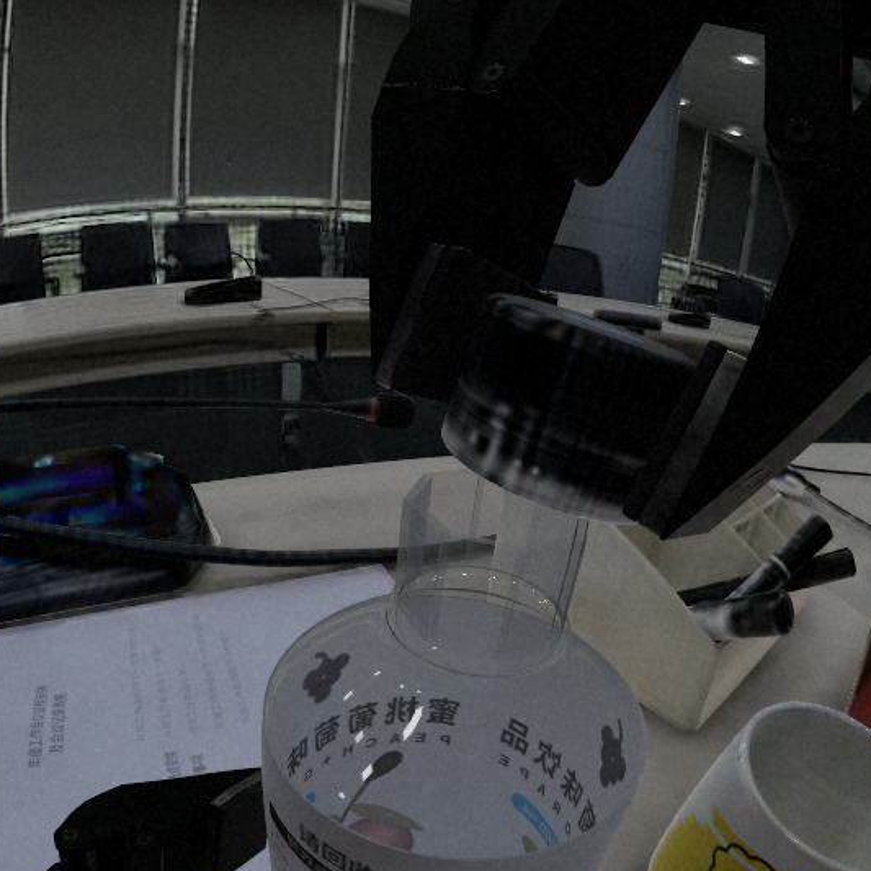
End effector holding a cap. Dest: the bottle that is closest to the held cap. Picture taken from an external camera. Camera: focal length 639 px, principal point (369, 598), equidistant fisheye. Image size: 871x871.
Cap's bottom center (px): (553, 467)
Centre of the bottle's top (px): (499, 504)
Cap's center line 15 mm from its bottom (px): (589, 363)
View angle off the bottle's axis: 67°
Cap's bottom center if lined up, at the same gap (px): (506, 465)
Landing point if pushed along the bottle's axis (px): (546, 505)

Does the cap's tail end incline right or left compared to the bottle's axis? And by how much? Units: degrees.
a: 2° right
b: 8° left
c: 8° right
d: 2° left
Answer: c

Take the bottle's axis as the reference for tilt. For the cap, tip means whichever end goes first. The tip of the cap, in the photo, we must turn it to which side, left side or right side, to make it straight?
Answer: right

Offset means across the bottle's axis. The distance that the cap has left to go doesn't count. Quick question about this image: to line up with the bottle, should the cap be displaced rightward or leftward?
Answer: It should be displaced leftward.

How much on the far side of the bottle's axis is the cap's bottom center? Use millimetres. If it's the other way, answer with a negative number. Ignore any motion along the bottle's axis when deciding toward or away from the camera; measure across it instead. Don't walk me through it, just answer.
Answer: 2.8

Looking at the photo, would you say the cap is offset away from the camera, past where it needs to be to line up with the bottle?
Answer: Yes
